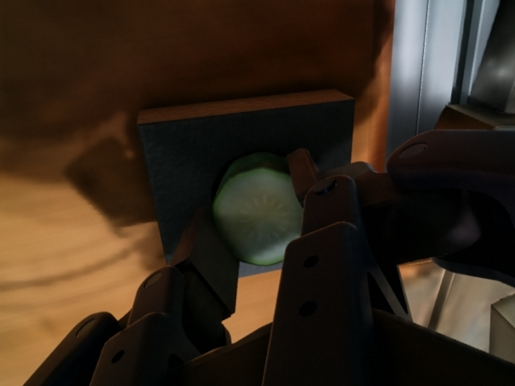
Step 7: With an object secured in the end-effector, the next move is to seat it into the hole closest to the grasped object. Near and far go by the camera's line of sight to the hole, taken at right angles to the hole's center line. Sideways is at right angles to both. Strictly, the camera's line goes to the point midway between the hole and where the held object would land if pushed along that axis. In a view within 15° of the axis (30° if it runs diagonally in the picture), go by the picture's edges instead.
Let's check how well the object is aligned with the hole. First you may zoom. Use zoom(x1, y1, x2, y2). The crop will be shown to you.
zoom(170, 110, 360, 300)
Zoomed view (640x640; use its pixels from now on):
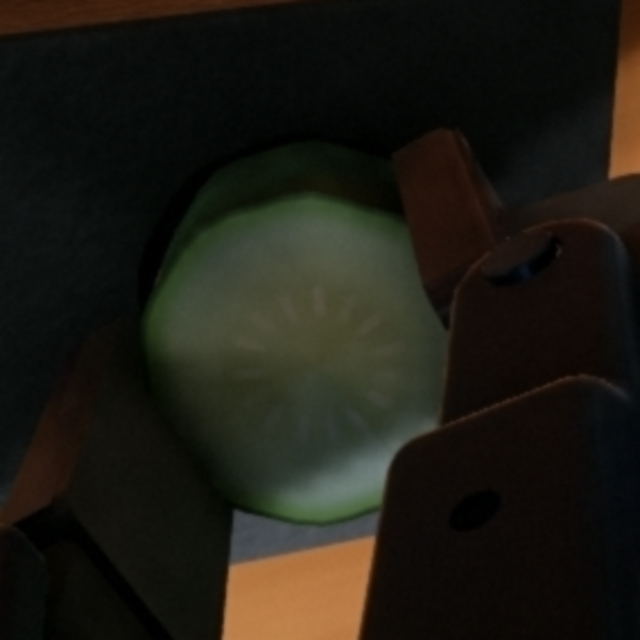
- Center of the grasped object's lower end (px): (319, 294)
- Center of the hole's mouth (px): (302, 290)
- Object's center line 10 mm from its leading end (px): (317, 328)
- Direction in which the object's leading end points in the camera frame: [0.03, -0.35, 0.94]
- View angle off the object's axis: 21°
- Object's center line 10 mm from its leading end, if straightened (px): (343, 337)
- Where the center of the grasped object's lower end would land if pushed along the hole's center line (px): (304, 269)
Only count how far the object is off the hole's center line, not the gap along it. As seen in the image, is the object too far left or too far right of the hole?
Too far right
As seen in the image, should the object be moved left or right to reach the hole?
Left
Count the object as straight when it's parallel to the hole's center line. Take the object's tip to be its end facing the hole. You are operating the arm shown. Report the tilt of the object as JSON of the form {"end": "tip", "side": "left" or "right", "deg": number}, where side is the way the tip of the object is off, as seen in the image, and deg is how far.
{"end": "tip", "side": "right", "deg": 11}
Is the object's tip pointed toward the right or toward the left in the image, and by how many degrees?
Toward the right, 11°
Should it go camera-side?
No.
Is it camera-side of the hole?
Yes.
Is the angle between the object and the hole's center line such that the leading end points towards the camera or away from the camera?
Away
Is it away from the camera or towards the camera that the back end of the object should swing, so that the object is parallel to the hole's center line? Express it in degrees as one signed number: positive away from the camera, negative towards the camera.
13
